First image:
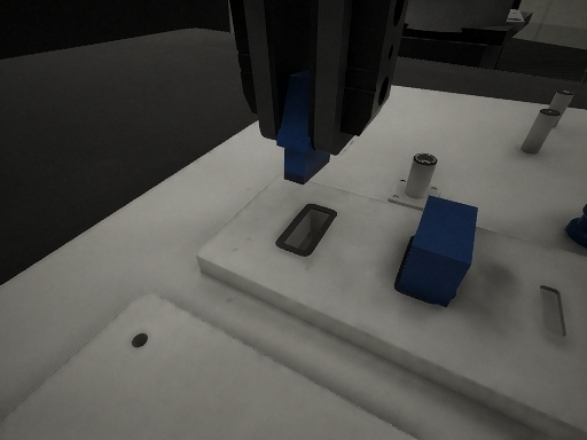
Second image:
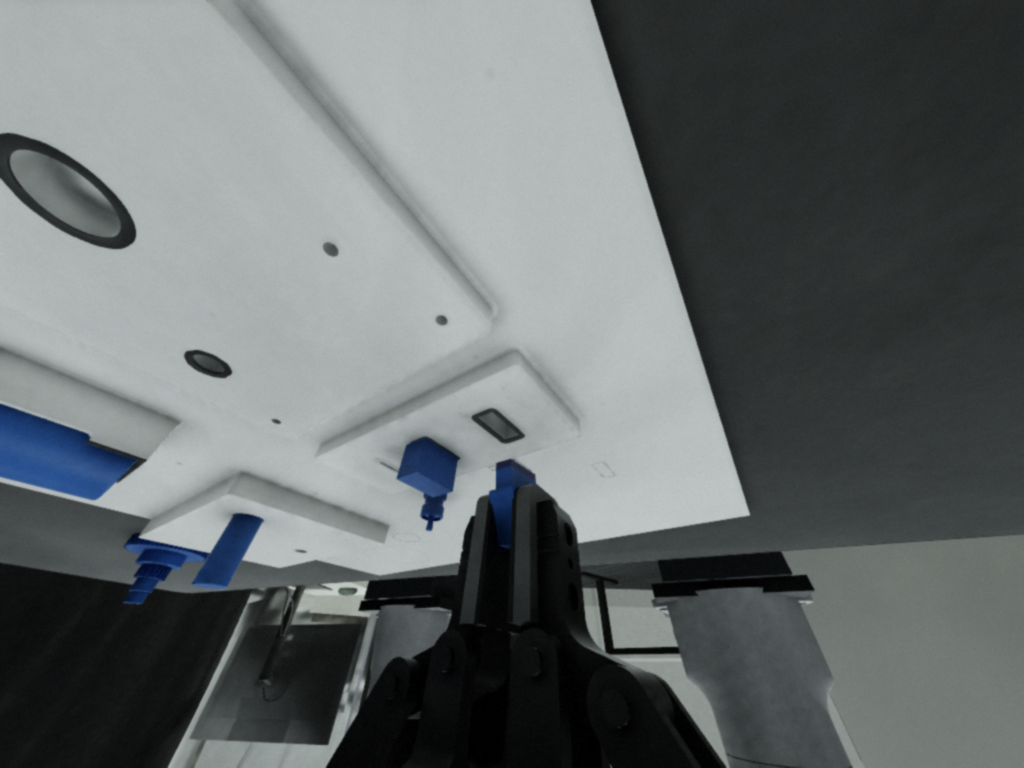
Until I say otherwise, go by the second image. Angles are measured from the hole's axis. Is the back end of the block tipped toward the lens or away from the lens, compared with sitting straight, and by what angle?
Away from the lens, 5°
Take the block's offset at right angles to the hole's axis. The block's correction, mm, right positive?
-7.3 mm
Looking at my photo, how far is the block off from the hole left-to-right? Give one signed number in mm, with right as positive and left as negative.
+7.3 mm
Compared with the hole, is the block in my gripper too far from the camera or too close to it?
It's too far from the camera.
